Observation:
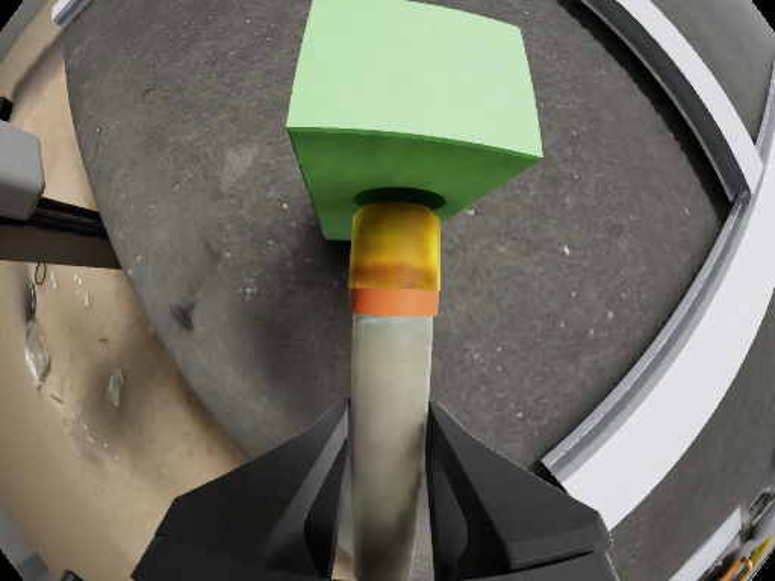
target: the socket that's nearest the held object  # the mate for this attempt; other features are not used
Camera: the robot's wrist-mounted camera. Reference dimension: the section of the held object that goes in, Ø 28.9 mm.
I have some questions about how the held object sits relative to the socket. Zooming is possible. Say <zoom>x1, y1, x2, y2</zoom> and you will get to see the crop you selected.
<zoom>120, 60, 560, 500</zoom>
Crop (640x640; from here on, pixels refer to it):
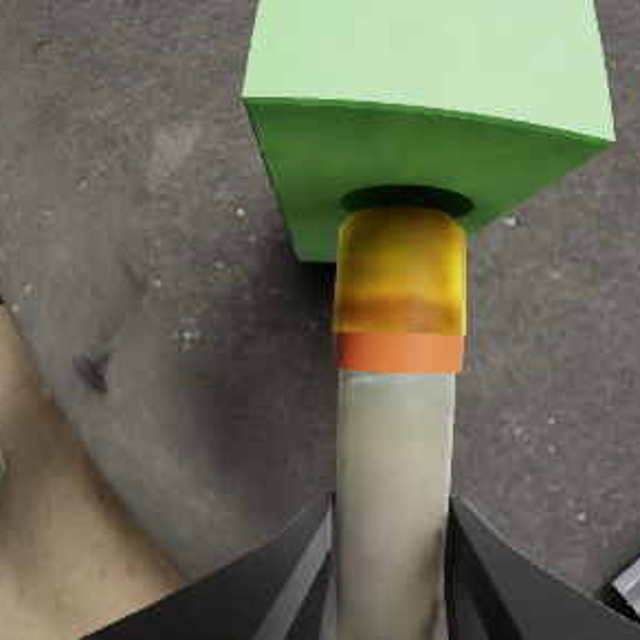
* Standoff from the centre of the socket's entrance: 2.9 mm
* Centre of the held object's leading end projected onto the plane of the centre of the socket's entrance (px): [402, 207]

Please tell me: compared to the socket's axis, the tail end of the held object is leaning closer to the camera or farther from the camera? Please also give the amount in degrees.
Closer, 0.7°
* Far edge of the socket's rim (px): [406, 222]
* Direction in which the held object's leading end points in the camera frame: [0.04, -1.00, 0.01]
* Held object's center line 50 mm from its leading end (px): [394, 444]
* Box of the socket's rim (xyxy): [338, 184, 474, 222]
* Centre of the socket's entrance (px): [406, 205]
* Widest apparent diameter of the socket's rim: 136 px
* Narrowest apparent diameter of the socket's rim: 38 px

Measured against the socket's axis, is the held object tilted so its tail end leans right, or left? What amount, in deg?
Left, 0.2°
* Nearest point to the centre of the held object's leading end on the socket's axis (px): [406, 218]

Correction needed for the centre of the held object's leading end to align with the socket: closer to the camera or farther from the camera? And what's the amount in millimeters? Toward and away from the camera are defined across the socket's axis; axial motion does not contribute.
Closer, 1.9 mm
